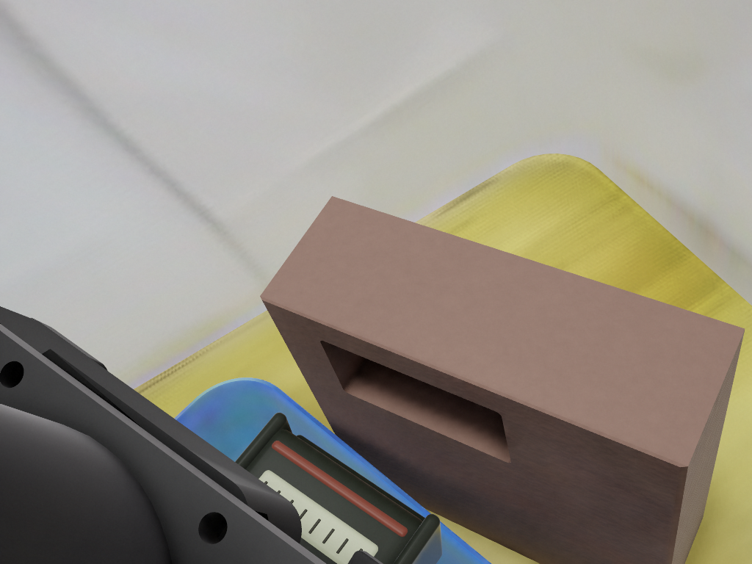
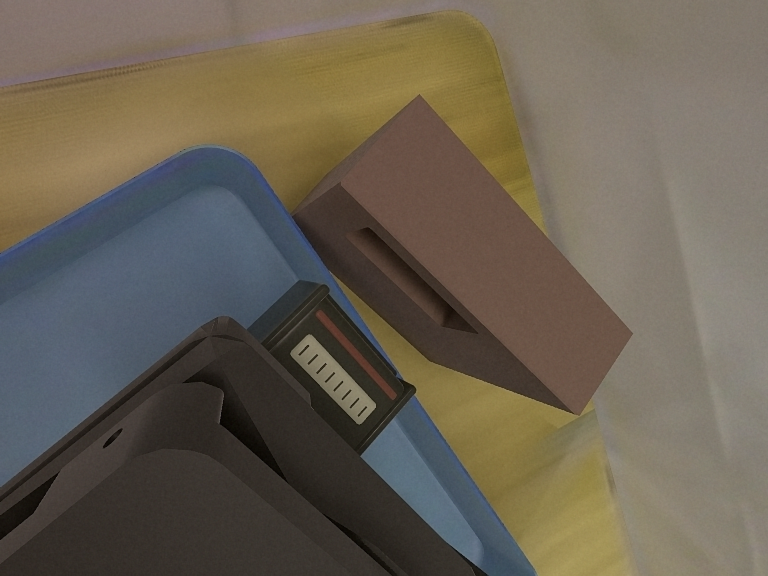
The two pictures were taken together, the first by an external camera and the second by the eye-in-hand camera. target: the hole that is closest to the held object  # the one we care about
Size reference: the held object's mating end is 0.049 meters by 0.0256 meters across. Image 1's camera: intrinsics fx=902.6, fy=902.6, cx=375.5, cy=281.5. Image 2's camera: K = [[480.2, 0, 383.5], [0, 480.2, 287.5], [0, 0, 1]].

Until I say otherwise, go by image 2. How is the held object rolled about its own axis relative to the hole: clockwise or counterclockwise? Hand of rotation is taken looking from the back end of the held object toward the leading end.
Clockwise
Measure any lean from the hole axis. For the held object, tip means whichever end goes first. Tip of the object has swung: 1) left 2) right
2
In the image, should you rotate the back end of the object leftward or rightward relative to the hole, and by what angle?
Rightward, 5°
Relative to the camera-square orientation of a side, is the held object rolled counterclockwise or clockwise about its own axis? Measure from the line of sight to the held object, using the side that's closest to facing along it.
Clockwise
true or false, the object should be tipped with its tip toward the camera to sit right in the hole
true
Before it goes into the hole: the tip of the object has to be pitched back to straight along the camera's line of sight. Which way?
Toward the lens
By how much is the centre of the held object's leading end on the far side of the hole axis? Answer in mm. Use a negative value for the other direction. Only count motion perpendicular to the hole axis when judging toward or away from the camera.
0.5
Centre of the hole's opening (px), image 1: [415, 401]
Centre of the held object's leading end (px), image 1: [363, 477]
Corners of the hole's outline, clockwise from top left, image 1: [318, 339], [500, 413], [511, 464], [344, 391]
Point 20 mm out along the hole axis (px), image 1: [376, 467]
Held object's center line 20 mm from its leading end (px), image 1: [314, 543]
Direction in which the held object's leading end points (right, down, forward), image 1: [0.59, -0.70, 0.41]
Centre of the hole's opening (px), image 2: [409, 282]
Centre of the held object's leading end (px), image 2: [361, 331]
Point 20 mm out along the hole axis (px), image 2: [372, 327]
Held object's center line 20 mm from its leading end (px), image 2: [318, 375]
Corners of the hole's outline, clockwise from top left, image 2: [343, 234], [368, 226], [480, 334], [440, 326]
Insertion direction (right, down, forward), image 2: [0.62, -0.76, 0.22]
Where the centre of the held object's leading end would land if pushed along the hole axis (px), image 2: [403, 278]
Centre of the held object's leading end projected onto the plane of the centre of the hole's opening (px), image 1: [409, 401]
